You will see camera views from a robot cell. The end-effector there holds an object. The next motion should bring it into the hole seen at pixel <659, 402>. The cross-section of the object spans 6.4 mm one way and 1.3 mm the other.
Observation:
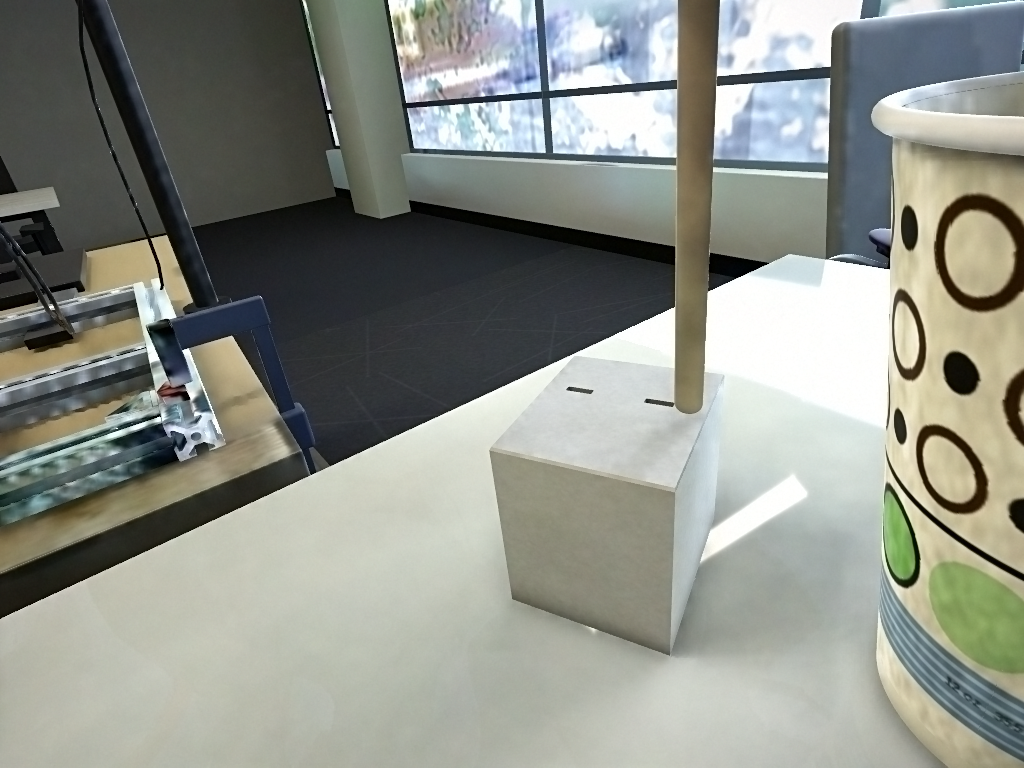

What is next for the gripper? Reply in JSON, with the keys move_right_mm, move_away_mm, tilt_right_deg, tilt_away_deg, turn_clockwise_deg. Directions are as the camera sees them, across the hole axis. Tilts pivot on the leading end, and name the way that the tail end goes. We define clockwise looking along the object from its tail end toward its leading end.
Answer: {"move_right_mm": -6.8, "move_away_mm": 6.1, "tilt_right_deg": 1, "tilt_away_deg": 5, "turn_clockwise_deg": 10}
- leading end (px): [688, 412]
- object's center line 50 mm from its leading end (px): [693, 198]
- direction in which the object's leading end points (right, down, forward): [0.14, 0.83, 0.54]
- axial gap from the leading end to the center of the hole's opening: 1 mm
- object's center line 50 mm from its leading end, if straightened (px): [697, 192]
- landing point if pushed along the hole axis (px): [688, 416]
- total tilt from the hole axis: 5°
